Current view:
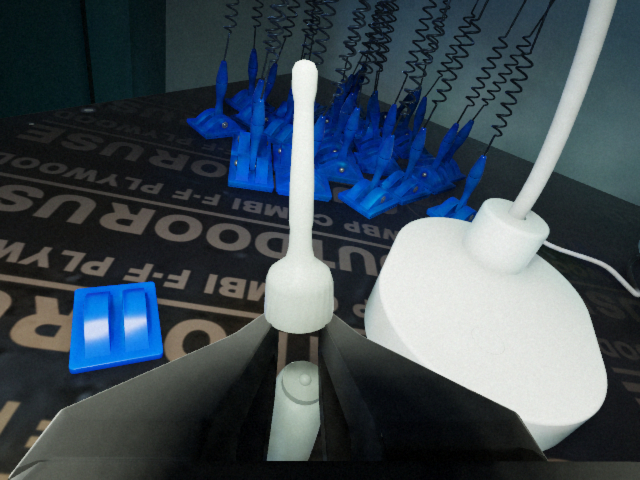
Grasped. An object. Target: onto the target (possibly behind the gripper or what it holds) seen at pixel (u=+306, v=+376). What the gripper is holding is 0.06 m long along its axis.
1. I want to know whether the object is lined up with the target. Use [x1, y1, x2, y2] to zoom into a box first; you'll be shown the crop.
[150, 200, 390, 440]
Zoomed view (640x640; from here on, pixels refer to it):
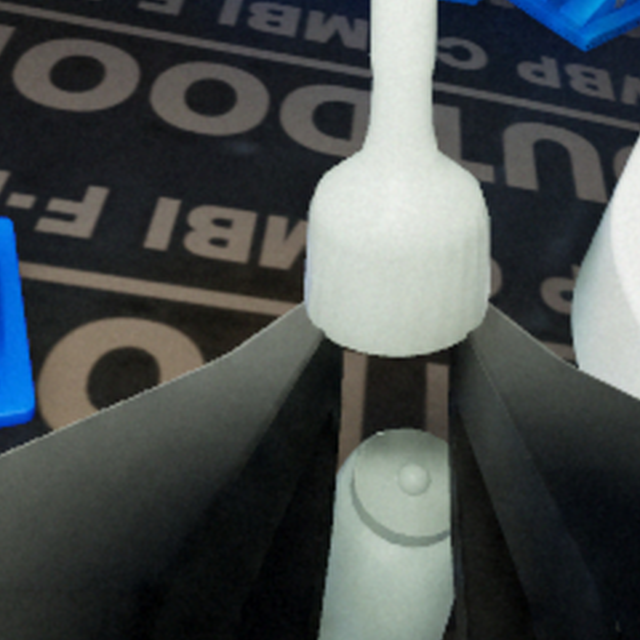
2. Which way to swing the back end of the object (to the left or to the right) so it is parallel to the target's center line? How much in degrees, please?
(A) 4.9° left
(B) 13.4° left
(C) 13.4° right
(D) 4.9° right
C
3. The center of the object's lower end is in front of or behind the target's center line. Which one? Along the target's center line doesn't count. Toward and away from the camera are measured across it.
Behind
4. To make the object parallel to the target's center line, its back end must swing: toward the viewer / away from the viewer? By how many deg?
Toward, 9.9°
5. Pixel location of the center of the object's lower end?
[396, 300]
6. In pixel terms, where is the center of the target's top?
[416, 471]
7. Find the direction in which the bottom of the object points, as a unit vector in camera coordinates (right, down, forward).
[-0.04, 0.91, 0.41]
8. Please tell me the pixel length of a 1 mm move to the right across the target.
9.0
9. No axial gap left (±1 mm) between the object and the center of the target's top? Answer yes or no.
No
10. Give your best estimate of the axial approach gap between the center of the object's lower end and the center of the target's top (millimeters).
24 mm
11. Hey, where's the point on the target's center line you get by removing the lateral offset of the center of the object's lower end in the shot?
[468, 330]
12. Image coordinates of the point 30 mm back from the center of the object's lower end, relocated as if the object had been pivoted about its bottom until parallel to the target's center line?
[471, 54]
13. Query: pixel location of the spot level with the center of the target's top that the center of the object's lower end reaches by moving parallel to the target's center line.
[353, 443]
